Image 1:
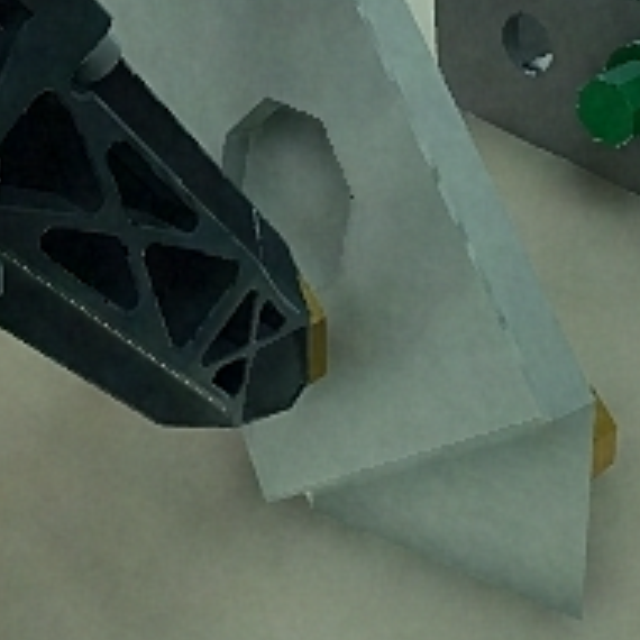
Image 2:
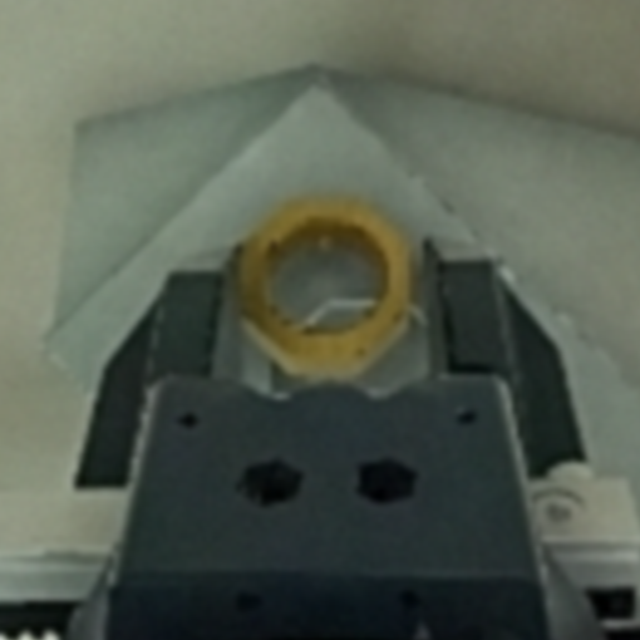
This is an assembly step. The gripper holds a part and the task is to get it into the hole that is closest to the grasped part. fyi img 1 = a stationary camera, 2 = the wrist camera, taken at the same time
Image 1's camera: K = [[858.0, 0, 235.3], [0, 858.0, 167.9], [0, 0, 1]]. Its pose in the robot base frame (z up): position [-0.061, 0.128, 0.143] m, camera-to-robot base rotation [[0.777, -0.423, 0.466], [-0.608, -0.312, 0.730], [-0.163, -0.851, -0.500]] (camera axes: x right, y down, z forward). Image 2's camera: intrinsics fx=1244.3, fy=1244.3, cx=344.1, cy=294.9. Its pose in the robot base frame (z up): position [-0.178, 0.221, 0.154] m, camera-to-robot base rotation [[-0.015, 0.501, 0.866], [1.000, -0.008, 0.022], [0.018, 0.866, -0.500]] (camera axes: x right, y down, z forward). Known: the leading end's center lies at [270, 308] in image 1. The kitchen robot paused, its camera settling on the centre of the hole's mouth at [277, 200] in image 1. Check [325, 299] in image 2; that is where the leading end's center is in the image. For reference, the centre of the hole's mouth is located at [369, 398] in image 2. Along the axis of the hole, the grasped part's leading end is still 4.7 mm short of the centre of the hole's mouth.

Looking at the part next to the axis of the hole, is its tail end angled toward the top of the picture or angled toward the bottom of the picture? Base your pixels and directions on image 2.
up

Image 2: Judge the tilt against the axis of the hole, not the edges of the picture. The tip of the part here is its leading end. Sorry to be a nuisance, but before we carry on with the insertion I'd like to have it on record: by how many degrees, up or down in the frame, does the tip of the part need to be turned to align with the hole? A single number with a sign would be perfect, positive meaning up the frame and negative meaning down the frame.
+14°

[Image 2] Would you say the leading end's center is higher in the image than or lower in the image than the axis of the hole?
higher

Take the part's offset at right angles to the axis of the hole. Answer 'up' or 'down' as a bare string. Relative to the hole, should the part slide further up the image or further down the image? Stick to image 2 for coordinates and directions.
down
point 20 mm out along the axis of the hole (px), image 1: [181, 214]
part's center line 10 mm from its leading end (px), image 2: [324, 274]
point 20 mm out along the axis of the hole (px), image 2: [374, 388]
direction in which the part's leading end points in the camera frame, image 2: [0.01, 0.39, 0.92]
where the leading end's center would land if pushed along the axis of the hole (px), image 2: [325, 303]
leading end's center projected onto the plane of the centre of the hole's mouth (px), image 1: [291, 303]

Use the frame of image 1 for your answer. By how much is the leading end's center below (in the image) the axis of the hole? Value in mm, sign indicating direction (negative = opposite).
+18

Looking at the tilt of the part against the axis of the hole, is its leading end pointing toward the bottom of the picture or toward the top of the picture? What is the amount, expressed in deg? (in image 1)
13° up

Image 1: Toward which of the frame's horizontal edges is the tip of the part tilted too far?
Toward the top edge
